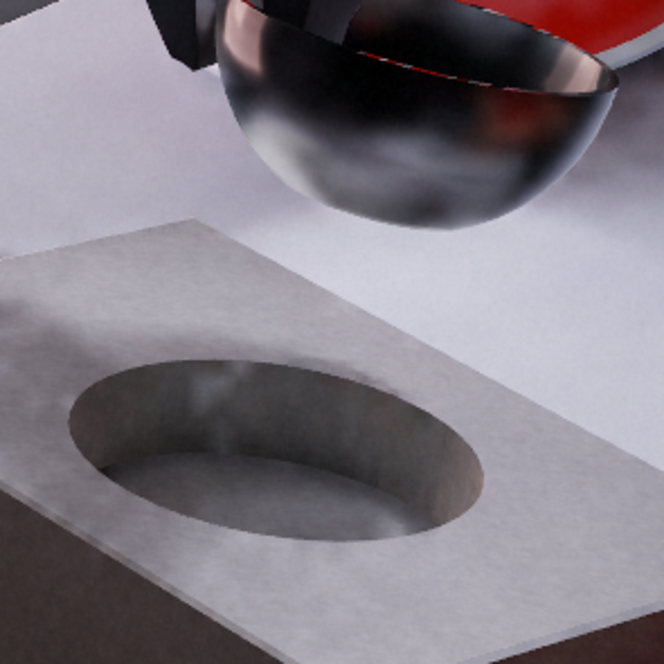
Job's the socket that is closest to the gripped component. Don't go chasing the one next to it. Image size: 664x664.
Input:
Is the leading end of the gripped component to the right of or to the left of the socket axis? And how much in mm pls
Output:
6.8 mm right
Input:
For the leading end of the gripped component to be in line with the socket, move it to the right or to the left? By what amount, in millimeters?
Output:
6.8 mm left
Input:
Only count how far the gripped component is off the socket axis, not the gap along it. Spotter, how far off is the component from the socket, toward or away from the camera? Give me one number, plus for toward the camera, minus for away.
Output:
-14.6 mm
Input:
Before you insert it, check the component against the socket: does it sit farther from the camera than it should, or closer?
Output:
Farther
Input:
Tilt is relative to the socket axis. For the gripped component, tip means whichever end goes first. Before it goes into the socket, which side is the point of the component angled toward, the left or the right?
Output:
It's angled toward the left.
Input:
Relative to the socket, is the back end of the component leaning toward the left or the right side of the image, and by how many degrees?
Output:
Toward the right side, 6 degrees
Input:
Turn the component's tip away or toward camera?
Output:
away
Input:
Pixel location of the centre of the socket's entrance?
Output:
(276, 447)
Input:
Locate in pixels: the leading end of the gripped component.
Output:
(373, 197)
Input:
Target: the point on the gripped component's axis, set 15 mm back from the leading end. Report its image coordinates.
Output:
(404, 84)
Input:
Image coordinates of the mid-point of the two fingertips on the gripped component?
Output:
(259, 67)
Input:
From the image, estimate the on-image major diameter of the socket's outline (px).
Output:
421
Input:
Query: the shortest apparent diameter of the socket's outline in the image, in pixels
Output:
171
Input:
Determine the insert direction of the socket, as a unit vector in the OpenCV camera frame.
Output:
[-0.13, 0.91, 0.39]
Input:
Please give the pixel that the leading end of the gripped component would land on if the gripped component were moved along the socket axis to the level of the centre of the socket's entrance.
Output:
(337, 410)
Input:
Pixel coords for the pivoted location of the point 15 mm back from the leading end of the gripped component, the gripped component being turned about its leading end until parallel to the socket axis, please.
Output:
(391, 86)
